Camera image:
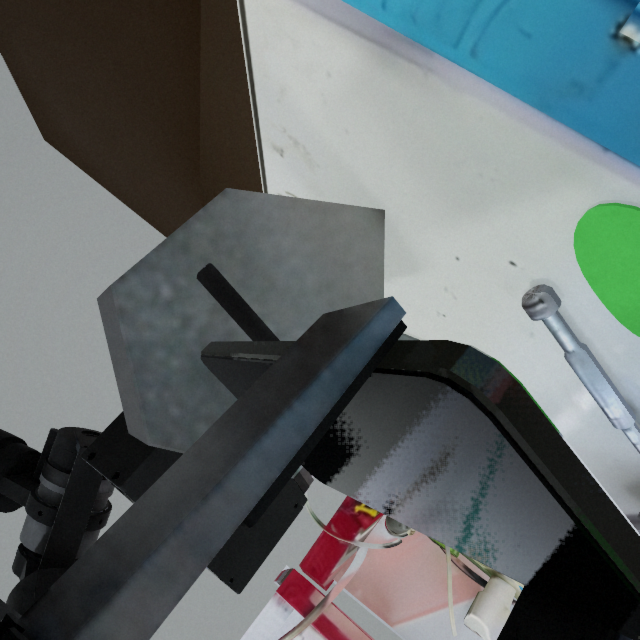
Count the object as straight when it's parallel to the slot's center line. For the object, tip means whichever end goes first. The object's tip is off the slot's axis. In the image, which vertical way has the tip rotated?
Up
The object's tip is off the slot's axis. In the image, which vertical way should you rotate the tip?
Down
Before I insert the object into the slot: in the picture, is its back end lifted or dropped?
Dropped
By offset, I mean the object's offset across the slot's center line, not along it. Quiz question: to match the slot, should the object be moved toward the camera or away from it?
Away from it
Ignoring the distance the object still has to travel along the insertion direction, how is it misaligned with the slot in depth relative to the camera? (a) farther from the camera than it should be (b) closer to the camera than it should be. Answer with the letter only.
b
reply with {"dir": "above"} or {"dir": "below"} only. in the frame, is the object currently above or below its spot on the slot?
{"dir": "below"}
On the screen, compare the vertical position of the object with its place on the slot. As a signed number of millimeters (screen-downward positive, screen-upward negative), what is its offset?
+33 mm
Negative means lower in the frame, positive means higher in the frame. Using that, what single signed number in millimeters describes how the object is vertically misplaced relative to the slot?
-33 mm
